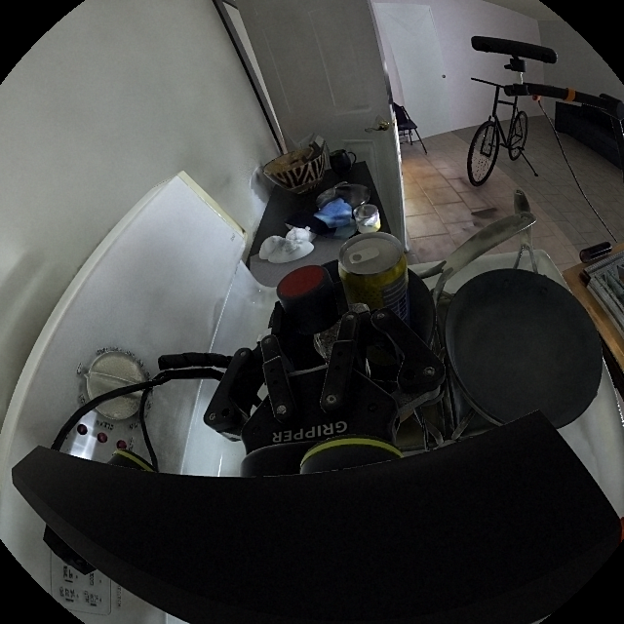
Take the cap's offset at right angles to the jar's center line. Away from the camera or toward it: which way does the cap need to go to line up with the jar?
toward

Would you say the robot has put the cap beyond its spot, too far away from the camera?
Yes

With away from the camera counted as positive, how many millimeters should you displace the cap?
-1.9 mm

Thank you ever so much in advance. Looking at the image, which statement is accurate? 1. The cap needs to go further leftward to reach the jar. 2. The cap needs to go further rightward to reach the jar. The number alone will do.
2

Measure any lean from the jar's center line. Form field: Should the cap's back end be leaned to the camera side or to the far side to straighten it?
The back end should be leaned 10° to the camera side.

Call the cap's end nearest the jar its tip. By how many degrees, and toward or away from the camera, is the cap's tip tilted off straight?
10 degrees, toward the camera.
